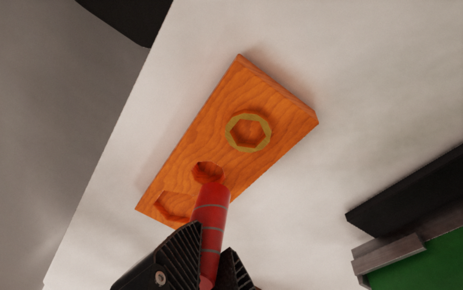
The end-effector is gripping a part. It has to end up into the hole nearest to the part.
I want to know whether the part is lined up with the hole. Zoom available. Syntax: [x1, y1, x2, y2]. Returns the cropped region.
[140, 120, 270, 250]
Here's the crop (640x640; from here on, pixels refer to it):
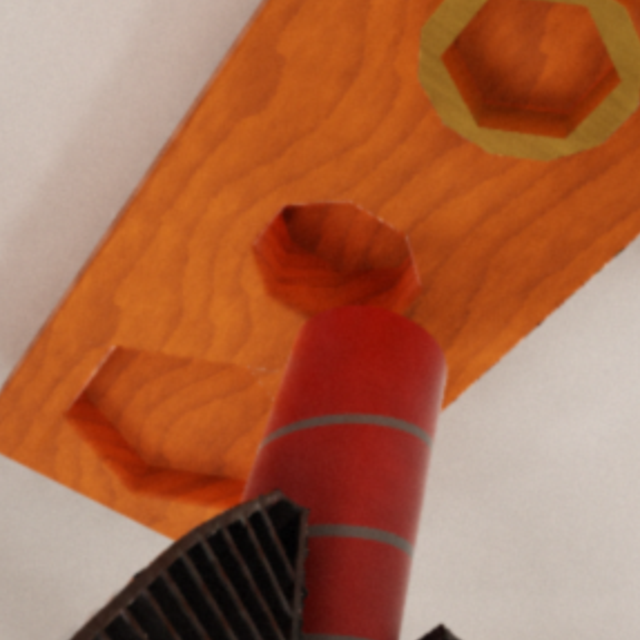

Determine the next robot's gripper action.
Move the part 9.4 mm left and 2.3 mm towards the camera. Then push it straight in.
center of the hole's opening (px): [335, 268]
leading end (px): [370, 357]
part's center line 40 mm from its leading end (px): [309, 595]
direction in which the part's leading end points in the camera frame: [0.13, -0.58, 0.81]
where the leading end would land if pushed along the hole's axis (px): [387, 293]
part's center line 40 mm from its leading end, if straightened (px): [309, 593]
